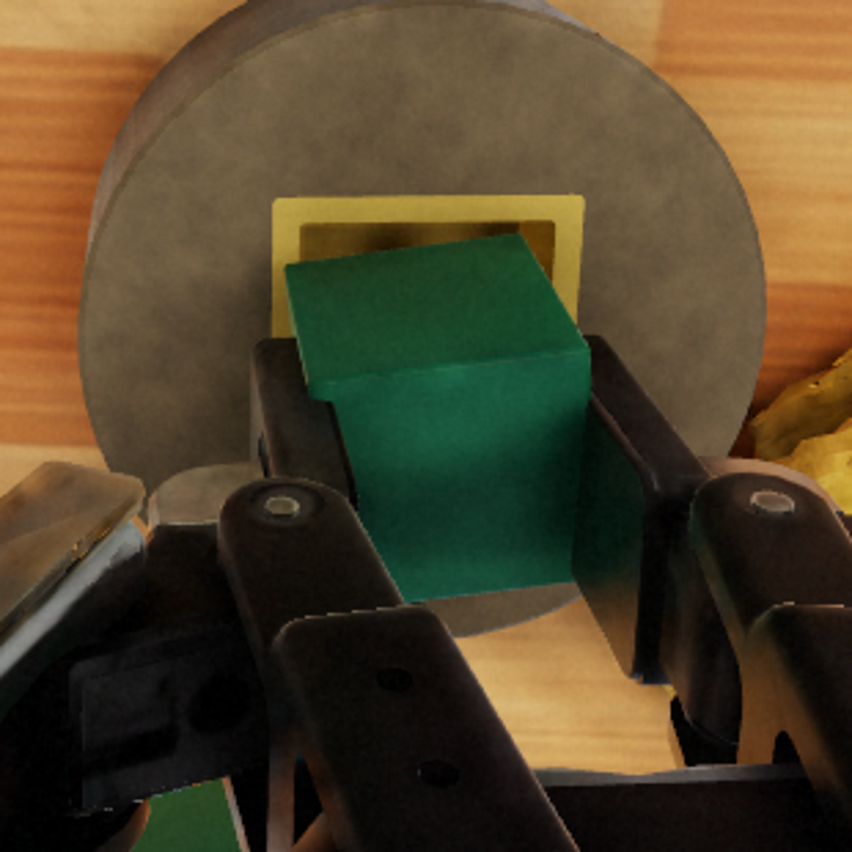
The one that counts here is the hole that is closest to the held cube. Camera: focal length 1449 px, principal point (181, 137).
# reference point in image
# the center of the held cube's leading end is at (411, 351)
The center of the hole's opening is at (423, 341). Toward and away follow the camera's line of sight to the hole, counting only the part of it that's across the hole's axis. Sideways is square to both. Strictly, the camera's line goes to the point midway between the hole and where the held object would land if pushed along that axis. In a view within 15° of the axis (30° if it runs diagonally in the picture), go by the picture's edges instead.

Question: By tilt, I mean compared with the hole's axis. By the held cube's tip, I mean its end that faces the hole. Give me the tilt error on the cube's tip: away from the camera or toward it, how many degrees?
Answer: Toward the camera, 5.2°
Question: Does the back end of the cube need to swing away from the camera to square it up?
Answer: No
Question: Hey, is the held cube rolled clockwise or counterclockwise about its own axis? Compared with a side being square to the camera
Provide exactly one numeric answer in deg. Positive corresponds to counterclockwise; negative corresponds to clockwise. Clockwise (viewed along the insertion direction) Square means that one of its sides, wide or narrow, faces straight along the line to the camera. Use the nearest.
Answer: -12.7
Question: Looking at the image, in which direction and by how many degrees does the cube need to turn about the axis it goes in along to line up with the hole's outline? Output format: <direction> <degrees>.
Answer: clockwise 7.4
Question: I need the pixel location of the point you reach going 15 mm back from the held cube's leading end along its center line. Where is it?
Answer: (433, 414)
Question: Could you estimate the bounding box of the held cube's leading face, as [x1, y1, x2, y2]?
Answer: [282, 230, 533, 465]
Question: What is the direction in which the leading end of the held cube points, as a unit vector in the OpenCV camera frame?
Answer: [-0.02, -0.35, 0.94]
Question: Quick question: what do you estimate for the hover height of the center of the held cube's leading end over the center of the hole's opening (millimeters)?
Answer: 1.7
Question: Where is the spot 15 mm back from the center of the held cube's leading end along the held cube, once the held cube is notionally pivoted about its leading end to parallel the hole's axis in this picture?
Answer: (433, 403)
